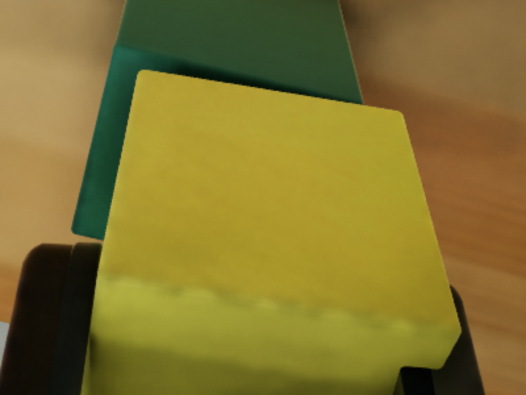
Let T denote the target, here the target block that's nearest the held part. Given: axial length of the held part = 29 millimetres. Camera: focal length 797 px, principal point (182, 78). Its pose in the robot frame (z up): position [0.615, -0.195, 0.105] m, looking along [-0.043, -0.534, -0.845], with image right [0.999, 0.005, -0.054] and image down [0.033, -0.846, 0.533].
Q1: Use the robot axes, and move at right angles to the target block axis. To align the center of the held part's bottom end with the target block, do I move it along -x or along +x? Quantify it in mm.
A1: -x, 4.5 mm

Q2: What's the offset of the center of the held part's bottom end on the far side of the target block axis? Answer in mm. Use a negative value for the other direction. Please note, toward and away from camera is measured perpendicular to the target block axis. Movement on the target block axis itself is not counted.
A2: -0.4

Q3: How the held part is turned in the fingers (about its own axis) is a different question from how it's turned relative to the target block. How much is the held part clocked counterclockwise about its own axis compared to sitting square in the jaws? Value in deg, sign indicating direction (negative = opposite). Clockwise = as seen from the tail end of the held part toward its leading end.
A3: -6

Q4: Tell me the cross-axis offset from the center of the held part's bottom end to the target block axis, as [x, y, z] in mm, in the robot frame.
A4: [-4.5, -0.5, 0.0]

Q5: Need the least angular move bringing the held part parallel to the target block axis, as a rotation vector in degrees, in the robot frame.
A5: [-2, 1, 0]

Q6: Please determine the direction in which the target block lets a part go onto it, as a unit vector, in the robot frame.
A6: [0.00, 0.00, -1.00]

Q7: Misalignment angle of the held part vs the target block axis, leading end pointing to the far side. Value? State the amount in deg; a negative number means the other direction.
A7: -2

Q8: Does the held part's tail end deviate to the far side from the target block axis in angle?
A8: Yes

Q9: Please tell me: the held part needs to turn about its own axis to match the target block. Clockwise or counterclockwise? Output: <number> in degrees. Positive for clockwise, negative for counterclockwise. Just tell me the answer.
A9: +5

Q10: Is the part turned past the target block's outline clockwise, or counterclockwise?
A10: counterclockwise
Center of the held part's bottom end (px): (245, 186)
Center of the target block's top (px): (208, 175)
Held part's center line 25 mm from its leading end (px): (246, 370)
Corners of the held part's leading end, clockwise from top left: (138, 65), (404, 109), (335, 286), (111, 251)
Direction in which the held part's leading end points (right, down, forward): [0.06, -0.56, 0.83]
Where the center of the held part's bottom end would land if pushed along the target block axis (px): (245, 173)
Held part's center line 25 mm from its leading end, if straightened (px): (249, 364)
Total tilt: 2°
